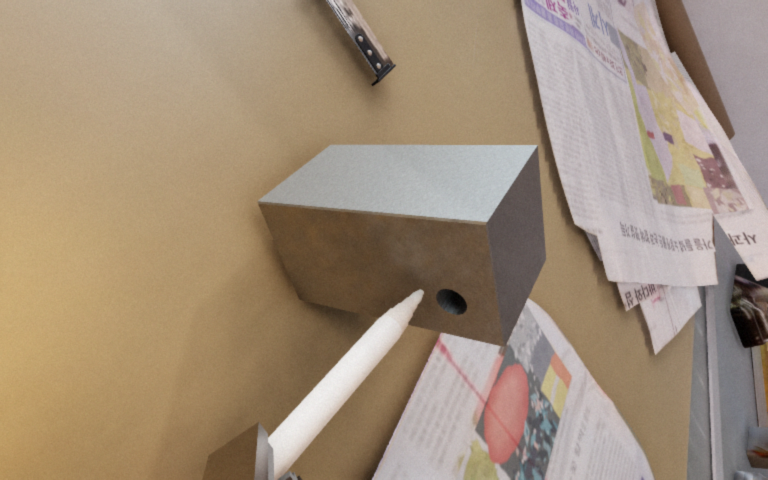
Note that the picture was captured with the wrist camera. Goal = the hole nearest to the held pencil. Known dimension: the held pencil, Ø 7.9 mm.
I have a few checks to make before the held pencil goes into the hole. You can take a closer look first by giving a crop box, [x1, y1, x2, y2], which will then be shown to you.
[340, 220, 470, 350]
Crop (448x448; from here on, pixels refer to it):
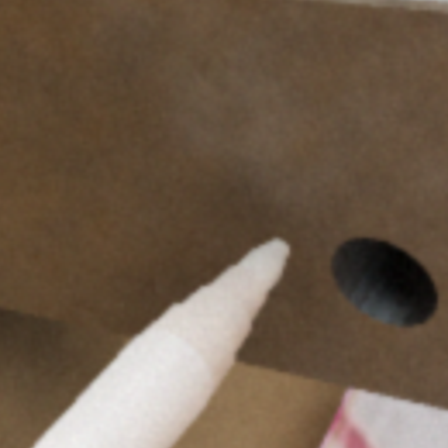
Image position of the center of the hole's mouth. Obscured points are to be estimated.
(383,282)
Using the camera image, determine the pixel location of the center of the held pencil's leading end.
(282,244)
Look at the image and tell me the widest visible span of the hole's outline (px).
117 px
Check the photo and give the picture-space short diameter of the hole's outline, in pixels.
74 px
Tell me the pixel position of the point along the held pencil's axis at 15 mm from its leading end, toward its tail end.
(188,350)
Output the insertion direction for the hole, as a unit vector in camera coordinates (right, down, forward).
[0.49, -0.57, 0.66]
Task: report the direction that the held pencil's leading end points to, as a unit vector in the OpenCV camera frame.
[0.57, -0.52, 0.63]
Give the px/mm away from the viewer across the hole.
7.3
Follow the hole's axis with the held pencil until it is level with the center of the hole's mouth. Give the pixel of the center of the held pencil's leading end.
(293,229)
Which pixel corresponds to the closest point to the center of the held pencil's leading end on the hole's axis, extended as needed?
(374,298)
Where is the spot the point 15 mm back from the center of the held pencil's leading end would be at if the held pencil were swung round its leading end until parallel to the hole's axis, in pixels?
(202,359)
